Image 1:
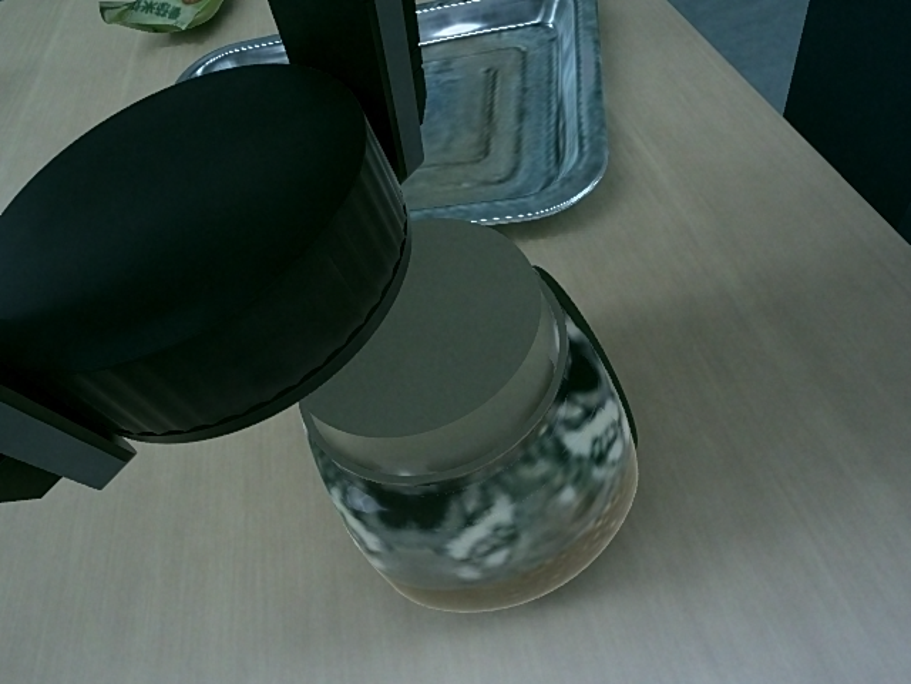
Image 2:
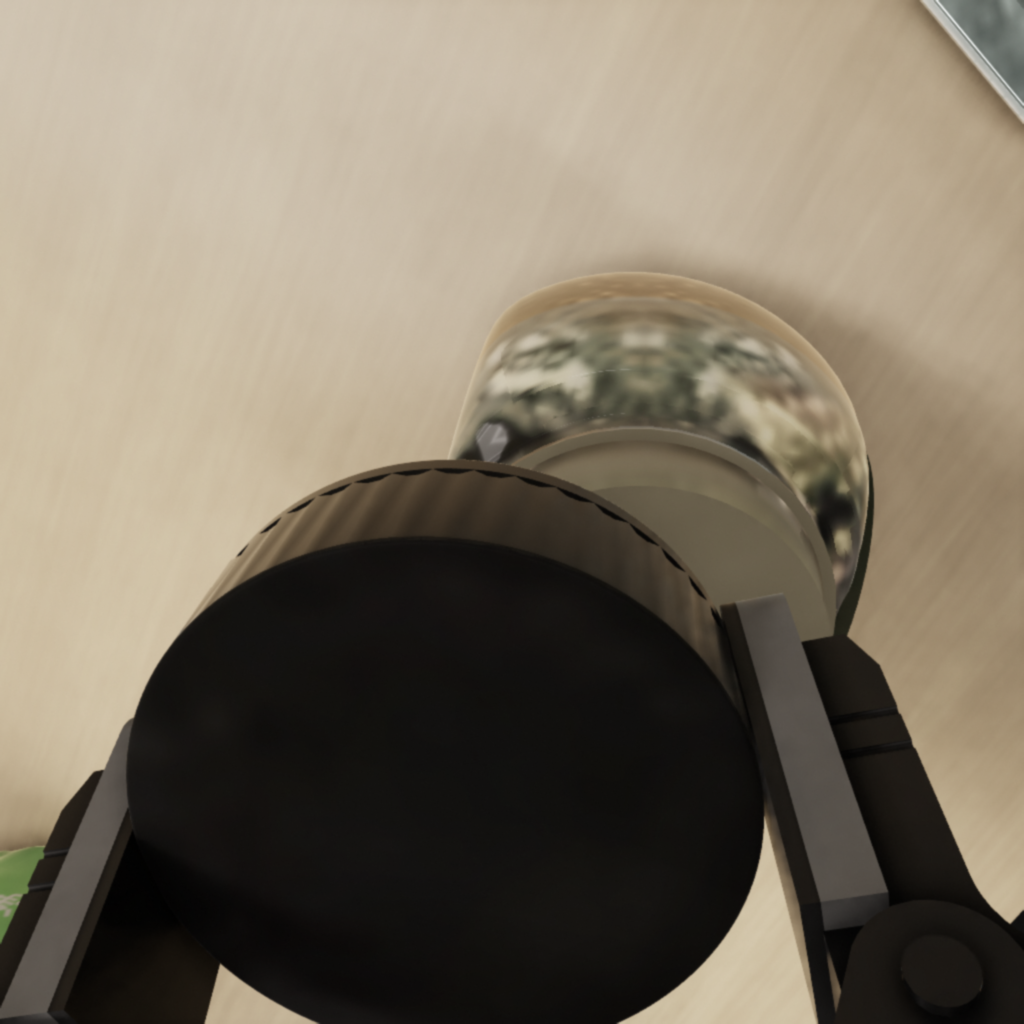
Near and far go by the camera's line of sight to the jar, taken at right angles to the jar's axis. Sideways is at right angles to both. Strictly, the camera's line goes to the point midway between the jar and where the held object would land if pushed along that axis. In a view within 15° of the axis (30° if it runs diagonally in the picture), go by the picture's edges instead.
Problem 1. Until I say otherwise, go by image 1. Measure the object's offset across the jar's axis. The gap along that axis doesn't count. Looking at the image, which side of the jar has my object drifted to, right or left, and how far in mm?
Left, 22 mm
